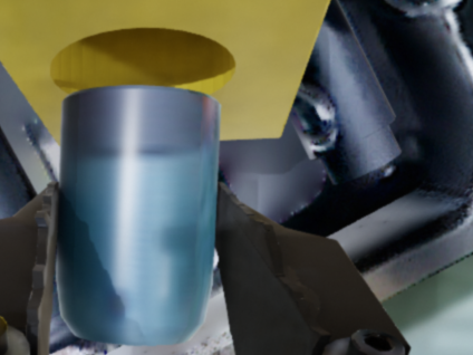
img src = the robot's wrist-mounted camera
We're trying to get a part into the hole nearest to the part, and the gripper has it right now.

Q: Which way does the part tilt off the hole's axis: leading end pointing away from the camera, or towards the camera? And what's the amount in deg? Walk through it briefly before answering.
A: If it were straight, the part would be seen about 68° from end-on
It's seen about 79° from end-on
Its rear end leans 79 - 68 = 11° away from the camera, so its leading end points towards the camera
Answer: towards, 11 deg
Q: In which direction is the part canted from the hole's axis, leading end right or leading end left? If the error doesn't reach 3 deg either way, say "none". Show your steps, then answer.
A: Leading end at [140, 102]
30 mm back along its center line: [134, 260]
If it were straight, that would be at [140, 259]
The difference has a component of 6.2 px left
At about 5.33 px/mm, that's 6.2 / 5.33 = 1.2 mm
Its rear end leans asin(1.2 / 30) = 2° that way, so its leading end points right
Answer: none
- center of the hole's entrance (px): [141, 73]
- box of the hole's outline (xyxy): [50, 27, 234, 108]
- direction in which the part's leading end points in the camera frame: [0.04, -1.00, -0.06]
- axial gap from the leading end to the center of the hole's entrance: 5.8 mm
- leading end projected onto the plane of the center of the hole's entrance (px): [140, 73]
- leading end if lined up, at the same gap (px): [141, 103]
